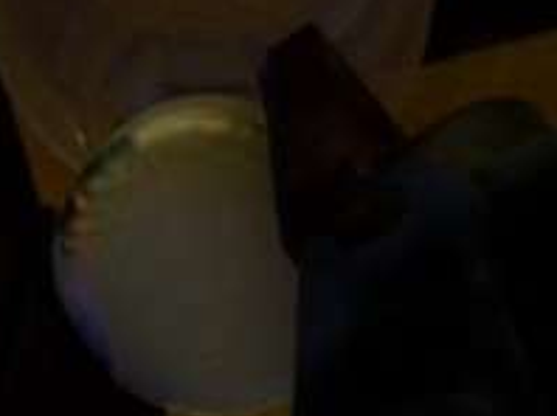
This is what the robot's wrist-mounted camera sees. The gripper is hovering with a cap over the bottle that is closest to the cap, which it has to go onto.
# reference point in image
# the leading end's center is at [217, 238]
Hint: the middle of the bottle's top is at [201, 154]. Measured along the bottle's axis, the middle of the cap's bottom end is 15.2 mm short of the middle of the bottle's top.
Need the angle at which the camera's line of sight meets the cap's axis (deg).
19°

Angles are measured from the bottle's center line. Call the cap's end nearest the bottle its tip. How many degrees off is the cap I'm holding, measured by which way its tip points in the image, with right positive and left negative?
8°

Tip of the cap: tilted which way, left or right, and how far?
8° to the right

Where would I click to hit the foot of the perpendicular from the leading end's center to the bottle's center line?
[200, 235]

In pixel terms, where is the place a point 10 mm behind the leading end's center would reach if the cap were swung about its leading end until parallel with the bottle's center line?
[218, 303]

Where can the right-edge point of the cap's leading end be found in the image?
[370, 247]

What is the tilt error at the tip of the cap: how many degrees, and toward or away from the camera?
18° away from the camera

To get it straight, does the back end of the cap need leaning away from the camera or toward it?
Away from the camera

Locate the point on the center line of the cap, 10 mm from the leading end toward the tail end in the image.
[202, 271]

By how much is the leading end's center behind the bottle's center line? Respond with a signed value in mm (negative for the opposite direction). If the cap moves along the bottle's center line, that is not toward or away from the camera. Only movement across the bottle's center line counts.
0

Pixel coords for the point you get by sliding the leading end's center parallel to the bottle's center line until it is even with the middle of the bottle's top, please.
[216, 157]
